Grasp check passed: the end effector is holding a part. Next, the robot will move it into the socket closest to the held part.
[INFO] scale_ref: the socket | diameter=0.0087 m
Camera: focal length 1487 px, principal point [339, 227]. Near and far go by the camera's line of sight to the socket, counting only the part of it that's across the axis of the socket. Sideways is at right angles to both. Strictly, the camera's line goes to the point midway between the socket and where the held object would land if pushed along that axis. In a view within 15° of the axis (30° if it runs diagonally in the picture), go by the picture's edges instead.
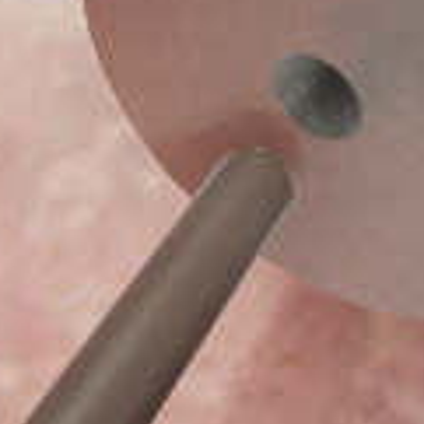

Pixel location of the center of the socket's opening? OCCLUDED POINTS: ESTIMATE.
[316, 98]
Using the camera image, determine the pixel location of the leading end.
[267, 166]
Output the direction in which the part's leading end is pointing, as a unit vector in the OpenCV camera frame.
[0.41, -0.65, 0.64]
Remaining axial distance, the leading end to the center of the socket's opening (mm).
4.4 mm
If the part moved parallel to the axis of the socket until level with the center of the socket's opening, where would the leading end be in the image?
[295, 135]
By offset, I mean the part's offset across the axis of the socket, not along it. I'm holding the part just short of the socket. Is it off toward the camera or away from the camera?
It's off away from the camera.
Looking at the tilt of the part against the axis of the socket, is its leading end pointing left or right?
Left
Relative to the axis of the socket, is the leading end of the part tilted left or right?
Left
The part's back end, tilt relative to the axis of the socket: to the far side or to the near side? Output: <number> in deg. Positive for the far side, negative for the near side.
-4
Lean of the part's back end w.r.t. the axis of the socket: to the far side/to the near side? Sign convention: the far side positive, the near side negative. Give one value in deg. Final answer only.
-4
